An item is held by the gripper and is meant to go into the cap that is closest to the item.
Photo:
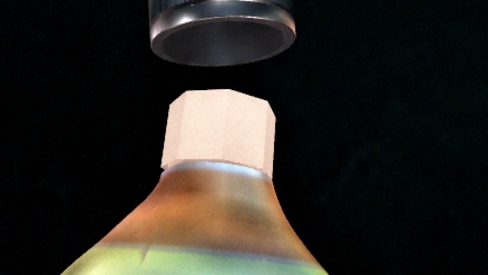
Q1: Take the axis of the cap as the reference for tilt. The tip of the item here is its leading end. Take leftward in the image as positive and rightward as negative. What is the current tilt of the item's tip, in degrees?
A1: -8.7°

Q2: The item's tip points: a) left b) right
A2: b

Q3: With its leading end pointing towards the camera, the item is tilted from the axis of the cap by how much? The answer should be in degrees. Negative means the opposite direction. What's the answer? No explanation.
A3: -11.7

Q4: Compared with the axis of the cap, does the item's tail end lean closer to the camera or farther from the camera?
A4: closer

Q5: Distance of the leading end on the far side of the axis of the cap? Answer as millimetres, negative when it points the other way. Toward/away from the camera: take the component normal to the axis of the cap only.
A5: 10.8

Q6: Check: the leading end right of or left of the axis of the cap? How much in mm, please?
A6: 0.9 mm left

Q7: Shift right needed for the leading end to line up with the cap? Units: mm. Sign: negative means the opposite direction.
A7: 0.9

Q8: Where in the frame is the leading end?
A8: [223, 110]

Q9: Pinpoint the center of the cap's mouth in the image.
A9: [223, 44]

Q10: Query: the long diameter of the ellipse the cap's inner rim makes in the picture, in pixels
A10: 124

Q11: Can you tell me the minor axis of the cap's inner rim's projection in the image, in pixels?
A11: 41

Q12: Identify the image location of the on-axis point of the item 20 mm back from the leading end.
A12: [214, 193]

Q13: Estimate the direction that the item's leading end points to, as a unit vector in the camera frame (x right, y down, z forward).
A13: [0.10, -0.95, 0.30]

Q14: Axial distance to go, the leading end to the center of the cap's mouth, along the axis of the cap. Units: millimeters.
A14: 12.4 mm

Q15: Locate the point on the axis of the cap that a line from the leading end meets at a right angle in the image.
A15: [226, 101]
